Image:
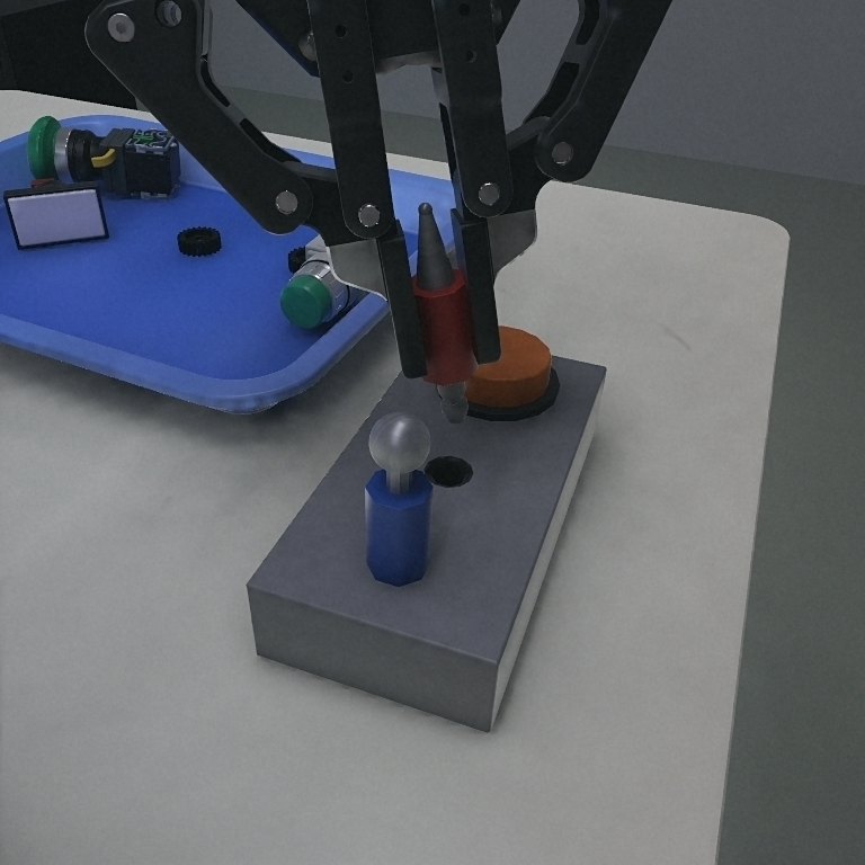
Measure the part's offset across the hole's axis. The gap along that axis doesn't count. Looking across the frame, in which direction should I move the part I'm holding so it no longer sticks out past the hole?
To the left.
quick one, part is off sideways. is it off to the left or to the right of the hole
to the right
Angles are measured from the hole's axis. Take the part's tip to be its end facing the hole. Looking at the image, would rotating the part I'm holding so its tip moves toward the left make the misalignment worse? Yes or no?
No
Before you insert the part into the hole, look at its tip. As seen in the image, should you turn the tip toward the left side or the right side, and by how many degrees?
The left side, 9.7 degrees
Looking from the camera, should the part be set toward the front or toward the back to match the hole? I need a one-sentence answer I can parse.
It should be set toward the front.
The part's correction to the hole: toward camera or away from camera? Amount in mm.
Toward camera, 1.1 mm.
